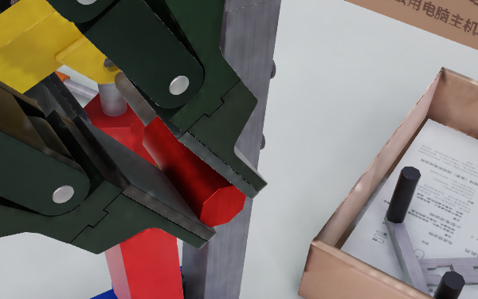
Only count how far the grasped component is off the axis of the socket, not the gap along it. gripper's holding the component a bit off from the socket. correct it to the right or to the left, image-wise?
to the right
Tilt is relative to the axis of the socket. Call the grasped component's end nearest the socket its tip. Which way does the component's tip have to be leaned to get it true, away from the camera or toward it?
Toward
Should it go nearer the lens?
No
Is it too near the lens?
Yes
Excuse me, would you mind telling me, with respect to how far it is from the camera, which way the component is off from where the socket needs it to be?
Too near the camera
